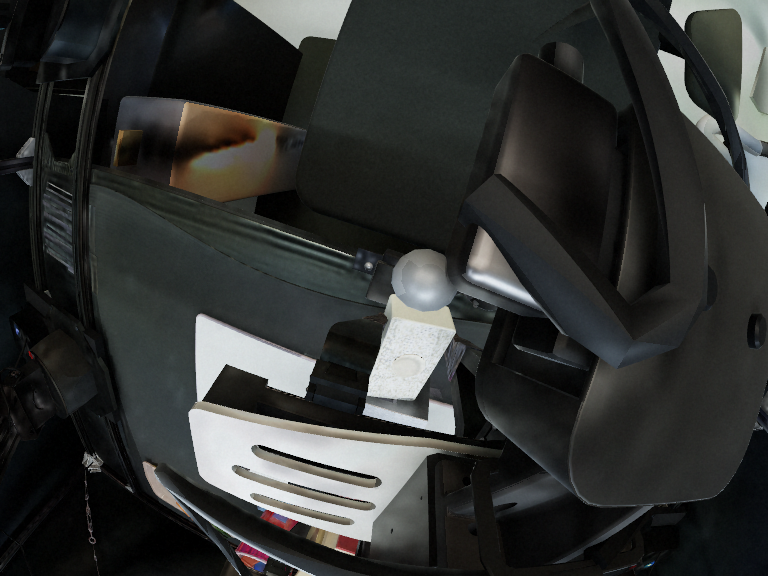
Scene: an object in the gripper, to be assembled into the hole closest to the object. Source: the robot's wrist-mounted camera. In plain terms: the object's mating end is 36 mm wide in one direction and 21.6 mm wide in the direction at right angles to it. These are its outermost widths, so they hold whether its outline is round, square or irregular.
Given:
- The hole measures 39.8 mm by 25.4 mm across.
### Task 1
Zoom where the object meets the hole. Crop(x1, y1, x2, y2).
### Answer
crop(310, 290, 480, 460)
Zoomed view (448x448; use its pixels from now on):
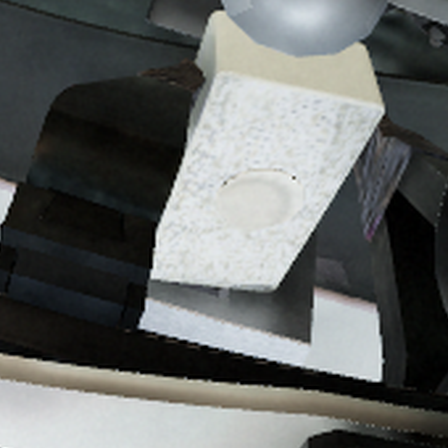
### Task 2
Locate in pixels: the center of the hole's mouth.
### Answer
x=161, y=248
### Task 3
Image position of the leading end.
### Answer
x=206, y=254
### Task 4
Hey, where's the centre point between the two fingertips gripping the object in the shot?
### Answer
x=277, y=101
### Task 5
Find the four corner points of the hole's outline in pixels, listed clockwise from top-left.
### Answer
x=101, y=200, x=237, y=242, x=227, y=299, x=78, y=253
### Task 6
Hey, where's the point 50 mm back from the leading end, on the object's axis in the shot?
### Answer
x=265, y=120
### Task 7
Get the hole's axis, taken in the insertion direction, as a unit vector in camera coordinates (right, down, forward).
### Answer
[-0.26, 0.90, 0.36]
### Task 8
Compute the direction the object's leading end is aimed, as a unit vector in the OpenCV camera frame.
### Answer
[-0.26, 0.80, 0.55]
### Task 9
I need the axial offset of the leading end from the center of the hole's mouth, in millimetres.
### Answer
4.0 mm
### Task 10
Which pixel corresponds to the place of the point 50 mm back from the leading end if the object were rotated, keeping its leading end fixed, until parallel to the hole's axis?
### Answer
x=262, y=93
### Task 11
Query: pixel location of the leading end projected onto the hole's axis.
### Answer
x=165, y=237
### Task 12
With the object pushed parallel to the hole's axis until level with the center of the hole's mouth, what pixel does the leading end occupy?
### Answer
x=202, y=265
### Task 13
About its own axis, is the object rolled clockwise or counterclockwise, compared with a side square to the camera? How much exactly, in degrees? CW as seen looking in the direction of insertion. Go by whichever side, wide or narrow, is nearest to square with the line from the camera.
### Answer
Counterclockwise, 21 degrees
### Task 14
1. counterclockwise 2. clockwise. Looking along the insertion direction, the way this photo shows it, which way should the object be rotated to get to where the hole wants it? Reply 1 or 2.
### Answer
2
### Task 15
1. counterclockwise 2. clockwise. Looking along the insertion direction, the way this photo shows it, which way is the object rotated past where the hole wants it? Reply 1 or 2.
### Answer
1
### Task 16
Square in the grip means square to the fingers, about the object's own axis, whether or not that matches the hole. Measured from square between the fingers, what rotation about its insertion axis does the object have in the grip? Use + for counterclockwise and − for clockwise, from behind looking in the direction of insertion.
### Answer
9°
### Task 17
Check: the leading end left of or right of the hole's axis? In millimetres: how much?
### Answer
Right, 11.7 mm
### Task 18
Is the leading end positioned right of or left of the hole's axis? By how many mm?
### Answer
Right, 11.7 mm
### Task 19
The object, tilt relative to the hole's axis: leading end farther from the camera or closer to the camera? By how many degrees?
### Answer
Farther, 12 degrees
